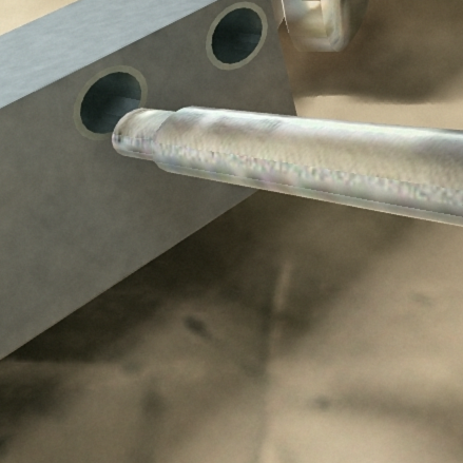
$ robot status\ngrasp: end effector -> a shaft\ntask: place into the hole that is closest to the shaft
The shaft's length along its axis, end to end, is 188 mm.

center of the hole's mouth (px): (111,102)
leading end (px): (135,131)
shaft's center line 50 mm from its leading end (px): (307,155)
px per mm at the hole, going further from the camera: 3.6
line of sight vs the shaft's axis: 37°
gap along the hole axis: 16.6 mm
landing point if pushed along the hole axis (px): (89,121)

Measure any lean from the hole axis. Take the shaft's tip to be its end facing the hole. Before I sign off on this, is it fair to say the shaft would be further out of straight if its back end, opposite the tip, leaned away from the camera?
No

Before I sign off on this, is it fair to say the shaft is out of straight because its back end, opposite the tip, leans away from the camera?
No

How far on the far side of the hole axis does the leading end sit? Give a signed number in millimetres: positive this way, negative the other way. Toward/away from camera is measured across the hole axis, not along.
-4.6

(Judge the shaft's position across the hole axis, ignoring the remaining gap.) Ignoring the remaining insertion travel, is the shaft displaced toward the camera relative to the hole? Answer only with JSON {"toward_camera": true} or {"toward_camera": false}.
{"toward_camera": true}

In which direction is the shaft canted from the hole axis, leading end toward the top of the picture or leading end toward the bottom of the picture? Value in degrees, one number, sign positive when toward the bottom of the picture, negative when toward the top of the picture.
3

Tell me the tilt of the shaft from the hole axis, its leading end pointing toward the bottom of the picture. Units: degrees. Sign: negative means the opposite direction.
3
